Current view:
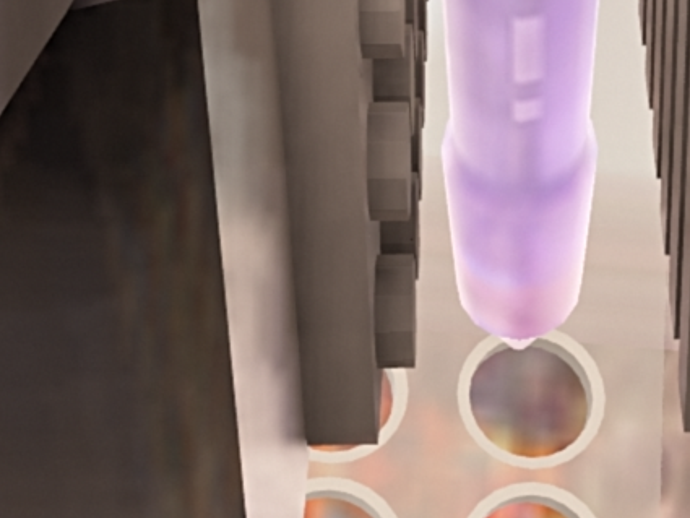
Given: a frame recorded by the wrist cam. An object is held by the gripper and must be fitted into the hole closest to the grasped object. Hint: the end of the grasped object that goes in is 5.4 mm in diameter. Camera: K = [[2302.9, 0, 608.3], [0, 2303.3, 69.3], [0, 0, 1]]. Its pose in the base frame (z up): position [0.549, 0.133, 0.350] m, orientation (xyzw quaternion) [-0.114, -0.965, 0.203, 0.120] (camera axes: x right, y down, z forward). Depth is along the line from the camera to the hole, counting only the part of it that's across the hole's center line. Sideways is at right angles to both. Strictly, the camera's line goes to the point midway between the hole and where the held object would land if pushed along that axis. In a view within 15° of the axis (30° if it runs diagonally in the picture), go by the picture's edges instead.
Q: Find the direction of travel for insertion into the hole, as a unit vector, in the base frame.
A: [0.00, 0.00, -1.00]

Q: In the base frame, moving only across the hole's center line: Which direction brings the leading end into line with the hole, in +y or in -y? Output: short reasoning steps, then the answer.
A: Move right ≈ 3.2 mm, along [-0.76, 0.65, 0.00]
Move away from the camera ≈ -1.7 mm, along [-0.65, -0.76, 0.00]
y: 3.2 × 0.65 + -1.7 × -0.76 = 3.4 mm
So: +y

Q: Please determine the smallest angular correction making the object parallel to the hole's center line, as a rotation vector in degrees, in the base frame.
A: [-2, -8, 0]

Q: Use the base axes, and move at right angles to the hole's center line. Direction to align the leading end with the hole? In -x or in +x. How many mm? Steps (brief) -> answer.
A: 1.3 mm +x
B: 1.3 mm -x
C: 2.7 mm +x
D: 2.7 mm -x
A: Move right ≈ 3.2 mm, along [-0.76, 0.65, 0.00]
Move away from the camera ≈ -1.7 mm, along [-0.65, -0.76, 0.00]
x: 3.2 × -0.76 + -1.7 × -0.65 = -1.3 mm
So: B

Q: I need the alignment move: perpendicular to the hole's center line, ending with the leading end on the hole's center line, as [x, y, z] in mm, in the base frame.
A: [-1.3, 3.4, 0.0]

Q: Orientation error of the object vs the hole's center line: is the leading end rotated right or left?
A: Right

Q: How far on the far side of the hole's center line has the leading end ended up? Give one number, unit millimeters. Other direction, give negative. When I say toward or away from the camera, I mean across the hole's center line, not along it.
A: 1.7

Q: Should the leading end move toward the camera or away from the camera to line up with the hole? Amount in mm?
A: Toward, 1.7 mm
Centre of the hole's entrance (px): [531, 395]
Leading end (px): [518, 342]
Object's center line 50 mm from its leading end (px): [519, 114]
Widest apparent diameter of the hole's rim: 126 px
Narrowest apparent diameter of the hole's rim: 119 px
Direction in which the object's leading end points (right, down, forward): [-0.04, 0.43, 0.90]
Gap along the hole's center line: 6.3 mm
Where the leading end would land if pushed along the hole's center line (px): [508, 363]
